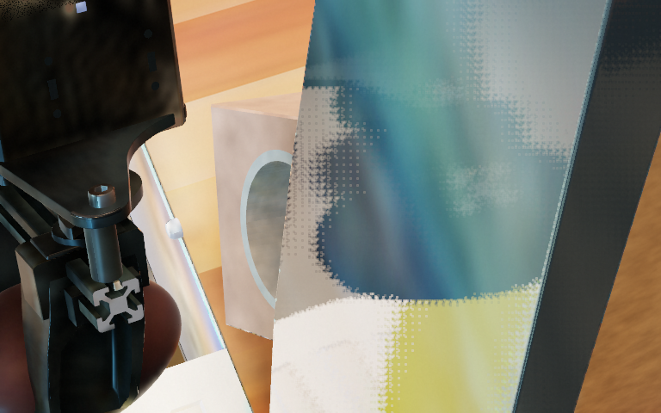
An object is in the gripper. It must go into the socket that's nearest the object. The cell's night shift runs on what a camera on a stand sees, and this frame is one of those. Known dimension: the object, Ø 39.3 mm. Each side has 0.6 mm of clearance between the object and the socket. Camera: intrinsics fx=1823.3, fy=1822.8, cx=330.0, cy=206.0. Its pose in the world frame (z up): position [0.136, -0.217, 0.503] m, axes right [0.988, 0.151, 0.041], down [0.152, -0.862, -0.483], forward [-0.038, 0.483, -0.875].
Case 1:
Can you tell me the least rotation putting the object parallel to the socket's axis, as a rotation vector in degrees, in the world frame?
[-7, 6, -6]
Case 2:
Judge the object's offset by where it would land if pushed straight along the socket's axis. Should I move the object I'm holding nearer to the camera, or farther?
I should move it farther.
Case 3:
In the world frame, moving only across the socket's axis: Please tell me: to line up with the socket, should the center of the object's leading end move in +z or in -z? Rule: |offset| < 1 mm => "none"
-z
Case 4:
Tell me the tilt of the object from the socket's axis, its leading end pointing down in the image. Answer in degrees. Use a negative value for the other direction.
-10
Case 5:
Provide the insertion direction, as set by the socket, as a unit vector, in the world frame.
[0.78, 0.51, -0.37]
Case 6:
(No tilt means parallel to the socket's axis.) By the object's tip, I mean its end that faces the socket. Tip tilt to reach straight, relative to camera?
5° away from the camera.
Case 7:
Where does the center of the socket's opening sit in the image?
(285, 235)
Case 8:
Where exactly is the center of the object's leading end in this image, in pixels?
(175, 308)
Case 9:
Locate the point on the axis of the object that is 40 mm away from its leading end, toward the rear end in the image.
(31, 366)
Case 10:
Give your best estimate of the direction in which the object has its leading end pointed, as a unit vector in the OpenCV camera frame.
[0.82, -0.32, 0.47]
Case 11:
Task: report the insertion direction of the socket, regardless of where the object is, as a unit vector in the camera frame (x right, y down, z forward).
[0.83, -0.15, 0.54]
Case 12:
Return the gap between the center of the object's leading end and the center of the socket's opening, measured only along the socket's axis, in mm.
43.5 mm
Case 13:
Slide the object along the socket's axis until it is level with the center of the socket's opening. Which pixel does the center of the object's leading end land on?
(320, 279)
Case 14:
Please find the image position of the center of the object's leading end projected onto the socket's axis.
(142, 261)
